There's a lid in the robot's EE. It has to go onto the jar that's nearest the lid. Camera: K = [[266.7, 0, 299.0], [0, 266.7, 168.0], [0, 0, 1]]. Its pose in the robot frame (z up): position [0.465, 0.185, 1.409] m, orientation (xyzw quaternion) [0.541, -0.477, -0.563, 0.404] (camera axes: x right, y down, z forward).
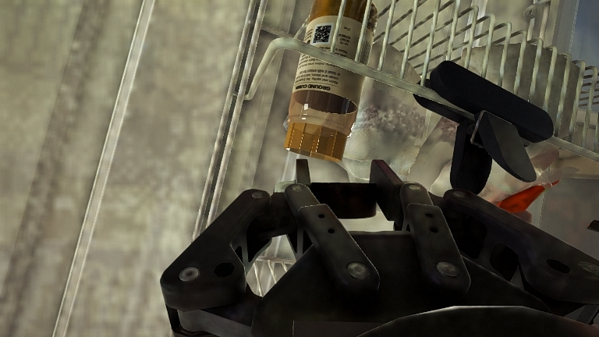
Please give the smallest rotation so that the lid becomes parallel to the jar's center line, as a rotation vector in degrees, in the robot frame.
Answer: [-12, 1, 0]
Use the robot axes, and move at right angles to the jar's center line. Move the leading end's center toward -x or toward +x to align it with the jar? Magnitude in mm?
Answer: Can't tell exactly from this view: probably between 8.0 mm -x and 15.0 mm +x. I'd look again from closer, or from another side.
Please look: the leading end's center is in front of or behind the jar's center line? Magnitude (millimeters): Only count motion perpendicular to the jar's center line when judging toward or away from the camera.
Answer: Can't tell exactly from this view: probably between 6.0 mm in front and 17.0 mm behind. A closer look or another angle would help.
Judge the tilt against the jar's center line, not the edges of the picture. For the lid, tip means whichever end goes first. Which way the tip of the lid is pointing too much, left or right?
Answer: It points too much to the left.
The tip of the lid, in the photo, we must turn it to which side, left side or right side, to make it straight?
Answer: right
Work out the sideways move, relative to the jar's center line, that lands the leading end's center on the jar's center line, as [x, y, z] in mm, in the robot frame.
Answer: [-3.5, 20.6, 0.0]
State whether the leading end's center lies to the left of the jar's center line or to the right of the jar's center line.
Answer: Right
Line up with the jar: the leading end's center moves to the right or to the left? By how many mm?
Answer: Left, 20.6 mm
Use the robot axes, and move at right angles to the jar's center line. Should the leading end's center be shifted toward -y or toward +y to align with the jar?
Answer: +y
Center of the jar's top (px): (312, 155)
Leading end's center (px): (339, 182)
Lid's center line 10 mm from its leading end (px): (339, 198)
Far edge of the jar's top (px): (313, 158)
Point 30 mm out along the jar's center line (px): (302, 200)
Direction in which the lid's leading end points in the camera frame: [0.01, -1.00, 0.05]
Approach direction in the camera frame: [0.22, -0.97, 0.04]
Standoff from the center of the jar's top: 13.7 mm
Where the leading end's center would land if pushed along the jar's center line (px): (344, 161)
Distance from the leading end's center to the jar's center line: 20.9 mm
